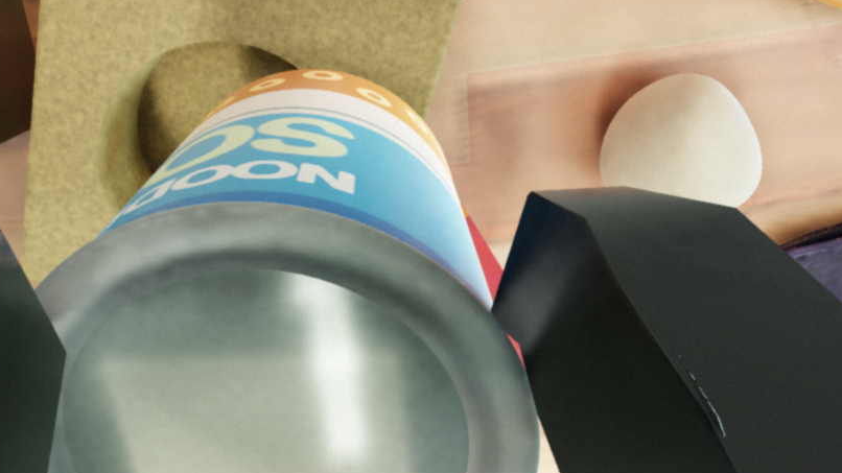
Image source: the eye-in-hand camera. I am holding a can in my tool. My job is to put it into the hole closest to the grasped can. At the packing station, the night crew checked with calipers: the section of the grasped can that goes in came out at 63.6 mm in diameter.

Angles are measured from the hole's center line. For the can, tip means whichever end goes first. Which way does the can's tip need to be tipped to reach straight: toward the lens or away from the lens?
Away from the lens, by 2°.
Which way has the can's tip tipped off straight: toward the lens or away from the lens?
Toward the lens, by 2°.
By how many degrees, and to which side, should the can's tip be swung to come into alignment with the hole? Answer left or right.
4 degrees, left
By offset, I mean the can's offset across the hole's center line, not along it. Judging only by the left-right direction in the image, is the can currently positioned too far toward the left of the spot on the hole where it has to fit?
No
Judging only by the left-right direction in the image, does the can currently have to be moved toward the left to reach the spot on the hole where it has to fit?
Yes
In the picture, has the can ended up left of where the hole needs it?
No
